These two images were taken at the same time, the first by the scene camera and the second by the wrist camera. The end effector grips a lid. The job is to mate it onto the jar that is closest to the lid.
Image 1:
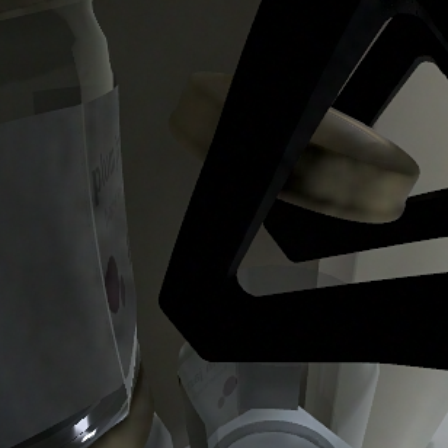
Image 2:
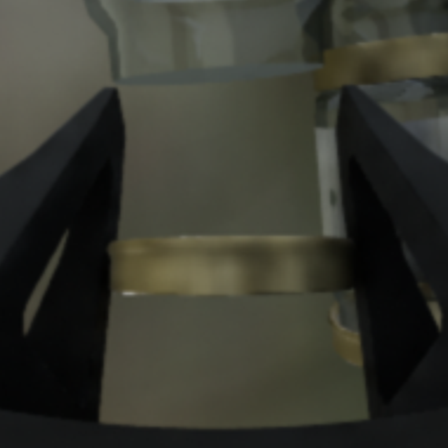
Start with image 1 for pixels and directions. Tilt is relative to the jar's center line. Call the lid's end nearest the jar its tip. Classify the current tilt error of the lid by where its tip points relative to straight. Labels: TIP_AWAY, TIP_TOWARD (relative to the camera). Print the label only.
TIP_AWAY
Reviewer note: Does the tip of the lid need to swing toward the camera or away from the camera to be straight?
The tip needs to swing 2° toward the camera.
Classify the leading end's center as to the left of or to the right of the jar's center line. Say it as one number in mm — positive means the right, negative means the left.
-0.4
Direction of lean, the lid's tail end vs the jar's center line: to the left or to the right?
right
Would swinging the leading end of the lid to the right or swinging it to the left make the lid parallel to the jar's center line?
right
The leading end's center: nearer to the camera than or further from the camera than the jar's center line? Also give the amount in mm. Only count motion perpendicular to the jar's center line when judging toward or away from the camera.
0.3 mm further
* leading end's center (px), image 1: (289, 157)
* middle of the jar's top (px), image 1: (281, 306)
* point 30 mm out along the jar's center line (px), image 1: (290, 177)
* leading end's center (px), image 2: (231, 247)
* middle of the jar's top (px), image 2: (218, 76)
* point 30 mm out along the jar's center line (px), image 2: (230, 228)
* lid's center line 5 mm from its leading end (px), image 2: (231, 272)
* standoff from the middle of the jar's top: 34.0 mm
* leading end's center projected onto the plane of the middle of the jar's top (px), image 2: (218, 76)
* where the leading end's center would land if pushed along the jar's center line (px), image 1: (279, 306)
